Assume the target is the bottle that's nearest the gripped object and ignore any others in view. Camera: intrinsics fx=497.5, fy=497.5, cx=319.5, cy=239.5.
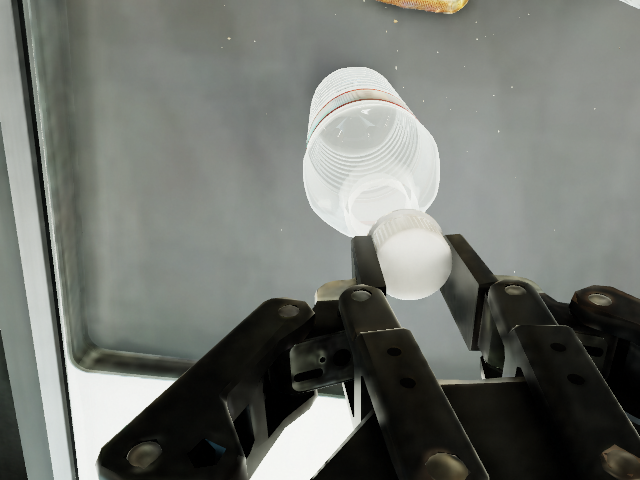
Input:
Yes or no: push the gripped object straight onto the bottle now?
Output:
No. Tilt the gripped object's tail end 4 degrees left, pivoting on its leading end. Move the gripped object 4.9 mm left and 9.3 mm towards the camera. Then push it straight on.
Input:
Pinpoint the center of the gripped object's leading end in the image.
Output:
[403, 245]
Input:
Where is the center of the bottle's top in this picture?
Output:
[380, 214]
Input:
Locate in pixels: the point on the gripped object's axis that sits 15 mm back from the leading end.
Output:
[412, 264]
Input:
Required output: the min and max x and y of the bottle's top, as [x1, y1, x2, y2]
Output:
[349, 185, 412, 242]
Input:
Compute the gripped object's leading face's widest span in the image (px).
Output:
80 px
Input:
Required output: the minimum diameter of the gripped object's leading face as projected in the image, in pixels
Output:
71 px
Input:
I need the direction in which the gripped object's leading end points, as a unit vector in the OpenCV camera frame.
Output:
[-0.04, -0.40, 0.91]
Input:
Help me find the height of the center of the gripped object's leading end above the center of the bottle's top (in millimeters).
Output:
9.3 mm
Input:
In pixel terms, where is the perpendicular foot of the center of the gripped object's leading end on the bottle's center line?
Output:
[383, 225]
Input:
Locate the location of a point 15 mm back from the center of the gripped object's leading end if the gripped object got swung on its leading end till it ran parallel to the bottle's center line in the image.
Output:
[409, 266]
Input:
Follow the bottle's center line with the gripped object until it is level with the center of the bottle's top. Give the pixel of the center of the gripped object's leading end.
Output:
[400, 233]
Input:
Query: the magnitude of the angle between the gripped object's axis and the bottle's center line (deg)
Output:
4 degrees
